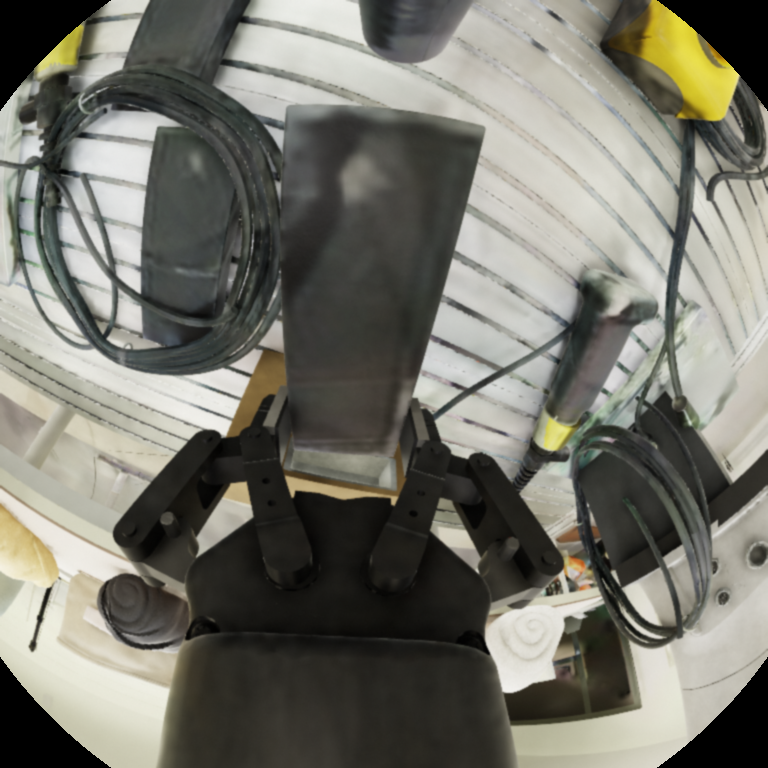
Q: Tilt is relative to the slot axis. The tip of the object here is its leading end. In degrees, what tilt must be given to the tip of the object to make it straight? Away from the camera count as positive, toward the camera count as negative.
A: -8°
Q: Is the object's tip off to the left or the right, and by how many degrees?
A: The right, 11°
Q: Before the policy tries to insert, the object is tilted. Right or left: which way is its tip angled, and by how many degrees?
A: Right, 11 degrees
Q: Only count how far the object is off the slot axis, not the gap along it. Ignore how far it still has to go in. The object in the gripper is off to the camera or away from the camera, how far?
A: Away from the camera, 7 mm.
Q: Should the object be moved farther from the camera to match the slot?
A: No
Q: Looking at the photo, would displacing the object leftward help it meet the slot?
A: No
